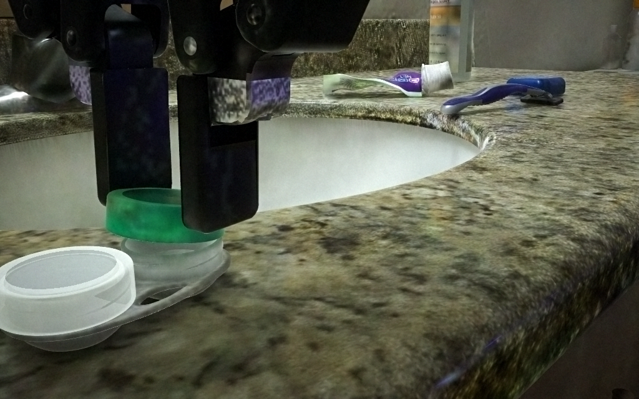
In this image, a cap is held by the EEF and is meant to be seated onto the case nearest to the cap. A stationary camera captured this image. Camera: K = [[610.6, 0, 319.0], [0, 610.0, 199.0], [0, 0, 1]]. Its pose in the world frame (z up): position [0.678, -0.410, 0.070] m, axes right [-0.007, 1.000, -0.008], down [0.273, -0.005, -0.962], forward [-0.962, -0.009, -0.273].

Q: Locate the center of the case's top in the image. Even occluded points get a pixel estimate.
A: (172, 238)

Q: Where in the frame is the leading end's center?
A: (166, 229)

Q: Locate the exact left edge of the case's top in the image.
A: (120, 243)

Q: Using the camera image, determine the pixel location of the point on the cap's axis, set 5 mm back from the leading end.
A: (167, 211)

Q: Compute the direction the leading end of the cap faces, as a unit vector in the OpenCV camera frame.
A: [-0.11, 0.98, 0.15]

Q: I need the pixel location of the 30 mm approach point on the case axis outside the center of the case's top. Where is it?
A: (163, 128)

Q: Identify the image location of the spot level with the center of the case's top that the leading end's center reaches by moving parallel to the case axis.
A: (167, 241)

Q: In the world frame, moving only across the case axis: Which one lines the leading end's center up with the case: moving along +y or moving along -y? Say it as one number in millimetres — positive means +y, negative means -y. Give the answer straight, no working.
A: +0.8

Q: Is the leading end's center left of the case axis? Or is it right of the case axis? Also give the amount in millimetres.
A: 1.4 mm left

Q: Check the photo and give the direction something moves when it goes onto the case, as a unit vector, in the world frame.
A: [0.00, 0.00, -1.00]

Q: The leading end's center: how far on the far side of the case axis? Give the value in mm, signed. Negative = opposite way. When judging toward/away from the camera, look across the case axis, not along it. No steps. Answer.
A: -2.0

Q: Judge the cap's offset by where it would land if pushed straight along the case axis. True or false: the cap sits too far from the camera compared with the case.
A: False

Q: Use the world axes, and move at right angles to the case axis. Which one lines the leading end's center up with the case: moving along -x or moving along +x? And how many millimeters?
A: 2.3 mm -x

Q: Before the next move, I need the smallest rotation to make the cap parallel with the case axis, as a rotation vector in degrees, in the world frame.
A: [7, 7, 0]

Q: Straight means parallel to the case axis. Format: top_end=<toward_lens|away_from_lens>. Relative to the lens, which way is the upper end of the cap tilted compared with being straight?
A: top_end=away_from_lens

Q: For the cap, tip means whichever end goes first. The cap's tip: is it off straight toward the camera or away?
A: Toward, by 5.4°.

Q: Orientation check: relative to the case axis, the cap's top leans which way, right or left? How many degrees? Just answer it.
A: 8.5° right

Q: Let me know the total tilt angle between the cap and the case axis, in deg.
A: 10.1
